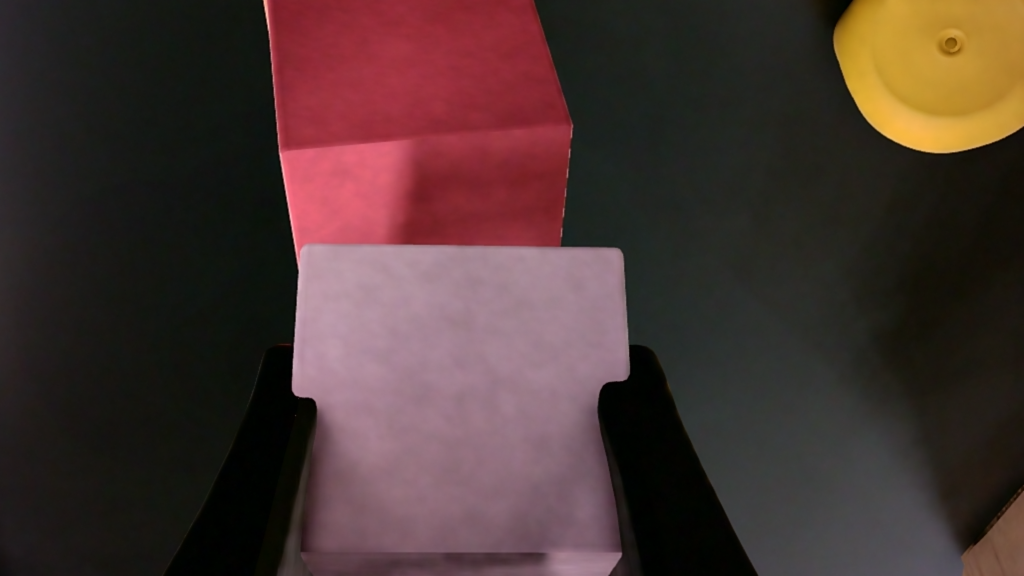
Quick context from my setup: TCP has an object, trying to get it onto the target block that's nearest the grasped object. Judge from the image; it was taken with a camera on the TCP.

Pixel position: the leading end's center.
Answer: (459, 306)

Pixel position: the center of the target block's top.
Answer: (432, 231)

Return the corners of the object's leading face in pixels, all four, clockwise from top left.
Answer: (297, 240), (624, 244), (586, 358), (324, 357)

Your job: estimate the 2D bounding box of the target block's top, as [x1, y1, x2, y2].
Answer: [277, 121, 577, 325]

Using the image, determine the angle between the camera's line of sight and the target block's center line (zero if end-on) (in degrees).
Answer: 50

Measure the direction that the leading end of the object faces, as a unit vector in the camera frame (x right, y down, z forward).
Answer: [-0.02, -0.91, 0.41]

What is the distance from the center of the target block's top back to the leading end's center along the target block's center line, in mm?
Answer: 18

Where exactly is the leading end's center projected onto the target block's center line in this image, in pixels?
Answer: (451, 341)

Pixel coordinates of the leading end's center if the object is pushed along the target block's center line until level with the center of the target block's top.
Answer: (438, 195)

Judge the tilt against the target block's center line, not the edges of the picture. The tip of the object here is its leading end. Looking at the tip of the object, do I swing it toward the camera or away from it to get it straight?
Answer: Away

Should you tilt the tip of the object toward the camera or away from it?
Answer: away

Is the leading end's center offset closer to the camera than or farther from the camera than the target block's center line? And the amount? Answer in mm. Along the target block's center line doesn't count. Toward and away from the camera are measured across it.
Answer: 7 mm closer

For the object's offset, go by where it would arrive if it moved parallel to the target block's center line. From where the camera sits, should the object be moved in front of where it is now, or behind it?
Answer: behind

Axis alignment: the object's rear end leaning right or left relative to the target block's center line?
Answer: Left

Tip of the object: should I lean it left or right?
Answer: Left.

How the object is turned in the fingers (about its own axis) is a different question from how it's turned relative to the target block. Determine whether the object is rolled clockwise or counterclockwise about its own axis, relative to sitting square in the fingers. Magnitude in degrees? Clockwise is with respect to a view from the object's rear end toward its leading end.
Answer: 1° clockwise

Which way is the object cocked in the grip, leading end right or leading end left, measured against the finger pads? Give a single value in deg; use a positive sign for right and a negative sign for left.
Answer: 0
